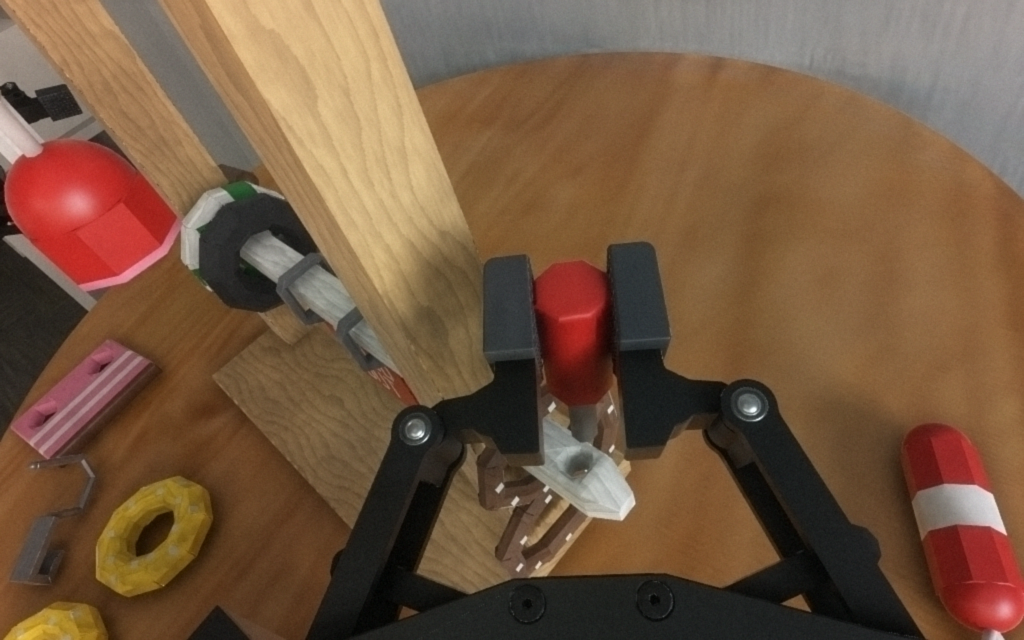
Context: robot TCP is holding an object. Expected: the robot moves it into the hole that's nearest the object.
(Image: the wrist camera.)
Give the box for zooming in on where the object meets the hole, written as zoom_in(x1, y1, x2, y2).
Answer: zoom_in(480, 340, 680, 540)
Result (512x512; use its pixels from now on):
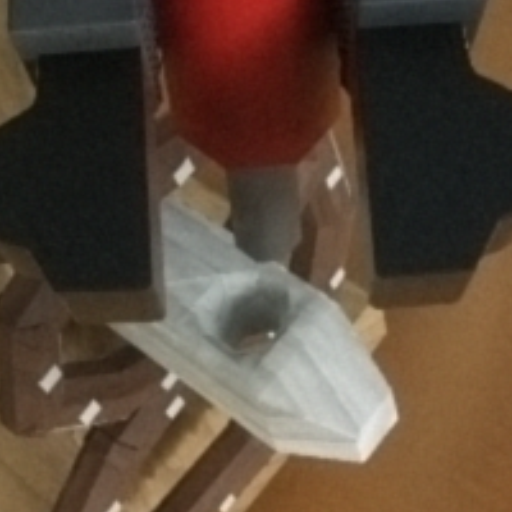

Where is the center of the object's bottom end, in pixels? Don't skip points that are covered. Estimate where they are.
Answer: [268, 250]

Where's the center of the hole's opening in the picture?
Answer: [244, 312]

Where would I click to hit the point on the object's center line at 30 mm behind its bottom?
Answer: [252, 78]

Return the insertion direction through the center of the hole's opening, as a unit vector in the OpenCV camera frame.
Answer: [0.25, 0.65, 0.72]

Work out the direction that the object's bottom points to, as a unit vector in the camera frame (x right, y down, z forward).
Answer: [0.14, 0.60, 0.79]

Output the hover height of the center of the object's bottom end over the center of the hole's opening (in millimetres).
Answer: 17.2 mm

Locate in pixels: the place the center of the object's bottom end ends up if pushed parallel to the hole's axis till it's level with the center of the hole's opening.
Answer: [295, 336]

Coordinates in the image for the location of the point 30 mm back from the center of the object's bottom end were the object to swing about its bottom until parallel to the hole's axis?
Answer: [208, 57]

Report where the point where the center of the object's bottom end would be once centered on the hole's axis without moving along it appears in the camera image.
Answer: [213, 225]

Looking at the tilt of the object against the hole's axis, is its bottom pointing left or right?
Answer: left

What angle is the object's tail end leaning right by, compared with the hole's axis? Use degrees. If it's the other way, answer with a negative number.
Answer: +5

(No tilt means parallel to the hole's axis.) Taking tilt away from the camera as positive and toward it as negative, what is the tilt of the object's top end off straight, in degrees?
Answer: -6°

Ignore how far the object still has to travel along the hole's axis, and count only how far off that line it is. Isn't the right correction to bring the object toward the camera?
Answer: No

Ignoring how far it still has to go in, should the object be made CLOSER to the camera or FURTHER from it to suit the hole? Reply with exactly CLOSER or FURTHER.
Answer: FURTHER
